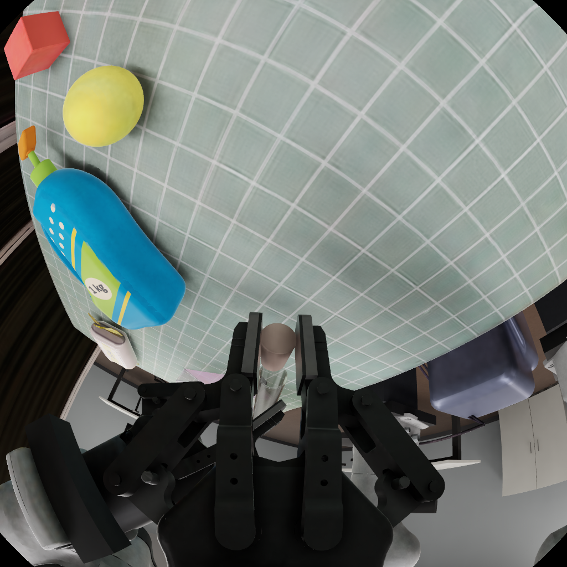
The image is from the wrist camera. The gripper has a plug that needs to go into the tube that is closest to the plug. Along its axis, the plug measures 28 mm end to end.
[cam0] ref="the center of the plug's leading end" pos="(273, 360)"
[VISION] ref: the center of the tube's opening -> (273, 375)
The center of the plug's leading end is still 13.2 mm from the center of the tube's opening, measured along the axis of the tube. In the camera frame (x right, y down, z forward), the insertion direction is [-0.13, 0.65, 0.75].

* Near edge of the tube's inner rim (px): (270, 386)
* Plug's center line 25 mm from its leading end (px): (277, 340)
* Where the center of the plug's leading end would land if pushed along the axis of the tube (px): (271, 368)
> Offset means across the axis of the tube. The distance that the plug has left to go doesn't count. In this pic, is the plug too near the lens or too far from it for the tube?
Too far
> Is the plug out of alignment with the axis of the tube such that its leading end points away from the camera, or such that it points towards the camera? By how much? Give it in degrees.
Towards, 2°
